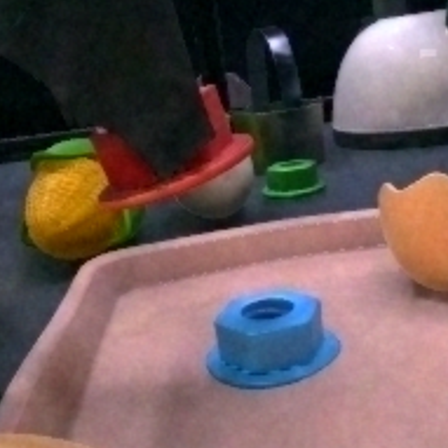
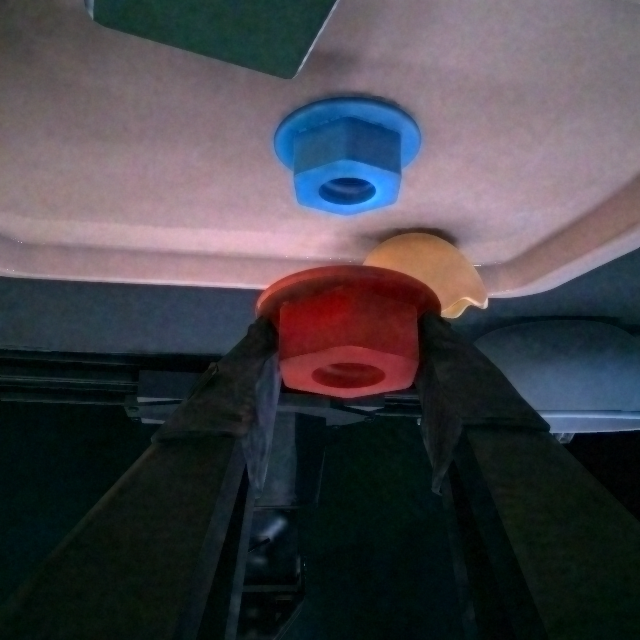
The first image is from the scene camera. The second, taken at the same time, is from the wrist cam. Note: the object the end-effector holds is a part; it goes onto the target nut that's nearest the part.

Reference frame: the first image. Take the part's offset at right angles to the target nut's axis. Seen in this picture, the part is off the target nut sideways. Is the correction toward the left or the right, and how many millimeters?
Toward the right, 15.1 mm

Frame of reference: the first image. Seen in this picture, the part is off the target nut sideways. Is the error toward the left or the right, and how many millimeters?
Toward the left, 15.1 mm

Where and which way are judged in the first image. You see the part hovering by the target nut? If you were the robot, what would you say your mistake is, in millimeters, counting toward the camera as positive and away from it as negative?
+2.1 mm

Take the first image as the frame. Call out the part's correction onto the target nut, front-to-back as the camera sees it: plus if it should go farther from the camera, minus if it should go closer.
+2.1 mm

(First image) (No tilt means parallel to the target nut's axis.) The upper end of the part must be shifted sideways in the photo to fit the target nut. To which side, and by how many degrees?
Right, 11.2°
